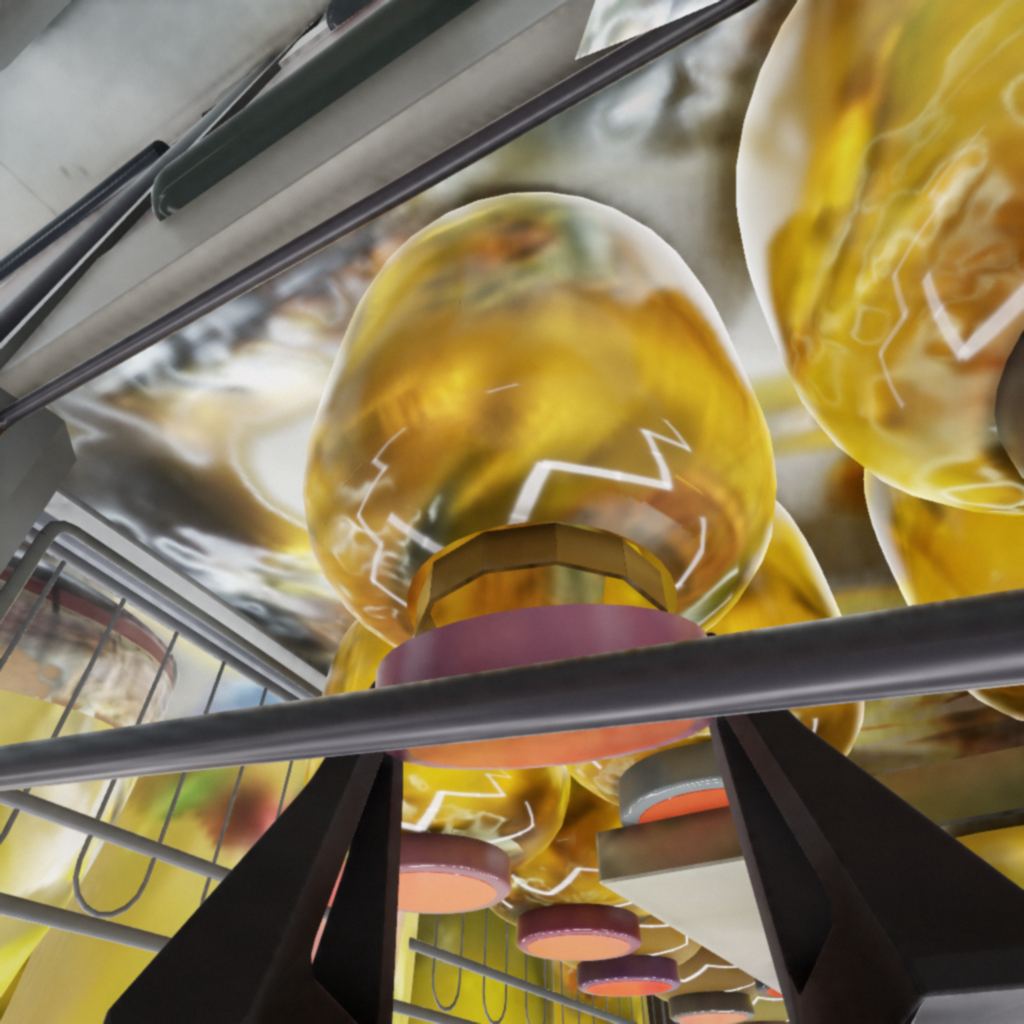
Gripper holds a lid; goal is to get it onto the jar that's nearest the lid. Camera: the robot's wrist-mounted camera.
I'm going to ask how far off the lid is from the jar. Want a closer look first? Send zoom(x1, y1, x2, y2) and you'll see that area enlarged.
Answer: zoom(350, 380, 840, 870)
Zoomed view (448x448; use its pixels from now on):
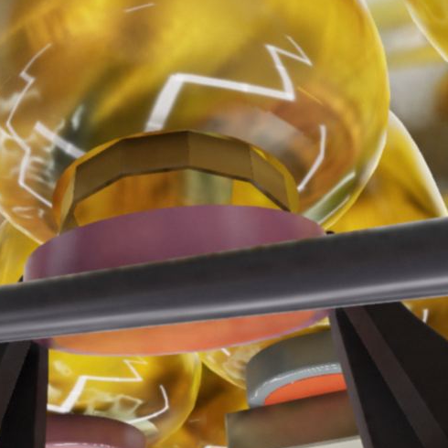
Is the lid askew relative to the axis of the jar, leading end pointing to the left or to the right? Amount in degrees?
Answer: 4° left
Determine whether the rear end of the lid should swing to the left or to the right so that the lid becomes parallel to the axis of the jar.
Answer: left
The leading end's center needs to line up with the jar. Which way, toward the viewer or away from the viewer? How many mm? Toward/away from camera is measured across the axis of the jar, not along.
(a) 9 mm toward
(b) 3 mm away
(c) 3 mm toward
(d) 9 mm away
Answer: d
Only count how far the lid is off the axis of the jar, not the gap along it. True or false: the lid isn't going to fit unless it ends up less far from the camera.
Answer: False
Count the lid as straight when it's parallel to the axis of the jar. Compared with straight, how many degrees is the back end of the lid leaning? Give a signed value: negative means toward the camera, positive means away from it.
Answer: +14°
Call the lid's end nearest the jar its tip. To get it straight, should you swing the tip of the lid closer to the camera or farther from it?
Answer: farther
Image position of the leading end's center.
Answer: (176, 263)
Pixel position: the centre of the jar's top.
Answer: (177, 241)
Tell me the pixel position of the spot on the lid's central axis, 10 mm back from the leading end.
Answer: (181, 305)
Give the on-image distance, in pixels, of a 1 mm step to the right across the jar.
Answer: 3.8
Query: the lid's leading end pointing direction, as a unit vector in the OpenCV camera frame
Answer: [-0.09, -0.86, 0.51]
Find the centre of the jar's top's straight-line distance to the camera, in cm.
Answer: 16.7 cm
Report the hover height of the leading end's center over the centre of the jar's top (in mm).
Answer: 12
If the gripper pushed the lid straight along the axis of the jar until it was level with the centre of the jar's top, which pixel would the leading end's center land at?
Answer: (175, 221)
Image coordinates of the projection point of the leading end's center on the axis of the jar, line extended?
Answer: (178, 282)
